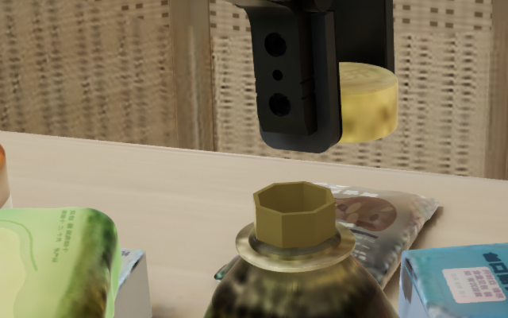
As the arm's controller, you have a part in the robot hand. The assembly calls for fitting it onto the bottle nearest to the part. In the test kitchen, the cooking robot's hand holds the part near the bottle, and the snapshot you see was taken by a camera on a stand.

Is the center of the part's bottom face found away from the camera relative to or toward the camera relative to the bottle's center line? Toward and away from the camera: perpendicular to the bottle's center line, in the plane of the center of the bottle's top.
Toward
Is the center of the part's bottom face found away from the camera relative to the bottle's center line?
No
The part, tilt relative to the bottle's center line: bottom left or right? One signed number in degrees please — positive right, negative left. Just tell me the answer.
-2
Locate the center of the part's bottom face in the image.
(344, 125)
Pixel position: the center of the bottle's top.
(293, 197)
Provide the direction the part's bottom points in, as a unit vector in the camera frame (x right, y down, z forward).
[0.00, 0.93, 0.37]
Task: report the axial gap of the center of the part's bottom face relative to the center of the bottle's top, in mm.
23 mm
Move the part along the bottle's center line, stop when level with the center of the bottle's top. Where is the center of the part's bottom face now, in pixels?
(344, 199)
